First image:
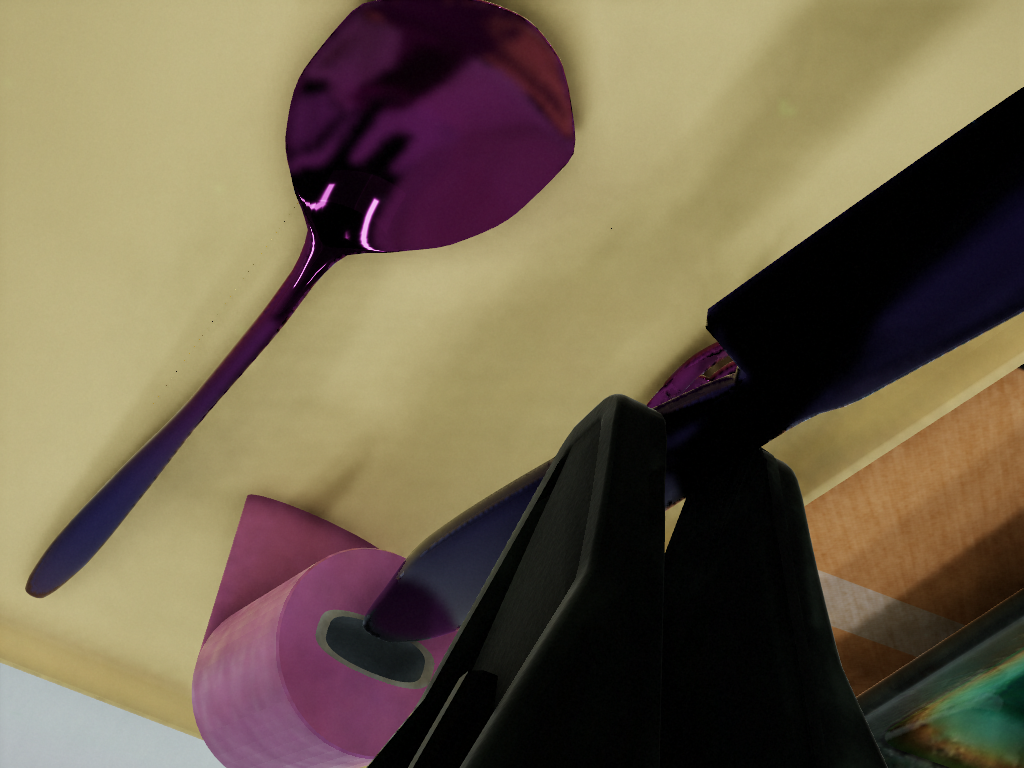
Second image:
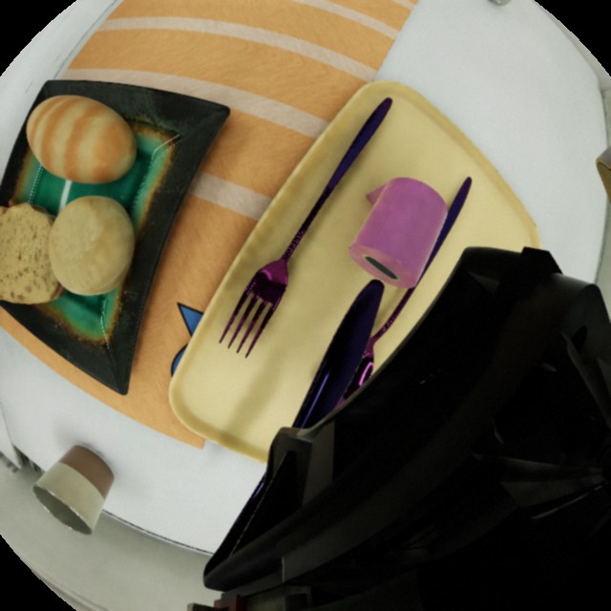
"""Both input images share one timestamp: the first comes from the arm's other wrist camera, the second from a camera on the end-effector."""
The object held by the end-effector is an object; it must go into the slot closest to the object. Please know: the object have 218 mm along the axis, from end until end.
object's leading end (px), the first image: x=379, y=630
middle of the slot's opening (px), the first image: x=376, y=649
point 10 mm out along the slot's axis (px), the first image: x=402, y=637
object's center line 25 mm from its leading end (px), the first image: x=438, y=593
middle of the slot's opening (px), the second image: x=381, y=268
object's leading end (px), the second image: x=379, y=280
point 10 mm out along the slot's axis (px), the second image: x=372, y=285
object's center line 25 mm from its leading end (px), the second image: x=358, y=327
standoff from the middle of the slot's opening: 5.2 mm
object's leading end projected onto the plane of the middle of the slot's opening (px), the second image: x=384, y=271
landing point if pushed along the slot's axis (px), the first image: x=366, y=636

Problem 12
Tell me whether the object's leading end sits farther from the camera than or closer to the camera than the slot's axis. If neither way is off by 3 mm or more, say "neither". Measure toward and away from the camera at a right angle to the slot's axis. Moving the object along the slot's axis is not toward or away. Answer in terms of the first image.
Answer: neither

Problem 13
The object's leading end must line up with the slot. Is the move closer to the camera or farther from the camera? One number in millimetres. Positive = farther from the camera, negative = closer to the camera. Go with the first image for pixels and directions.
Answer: 0.9

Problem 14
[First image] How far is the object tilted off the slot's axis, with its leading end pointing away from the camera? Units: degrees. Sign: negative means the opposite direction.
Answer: 3.7

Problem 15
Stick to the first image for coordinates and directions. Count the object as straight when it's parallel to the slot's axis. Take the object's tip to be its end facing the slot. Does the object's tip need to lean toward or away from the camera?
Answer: It needs to lean toward the camera.

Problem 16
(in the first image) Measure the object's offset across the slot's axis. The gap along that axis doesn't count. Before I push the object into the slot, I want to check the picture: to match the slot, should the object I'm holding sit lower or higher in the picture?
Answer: lower
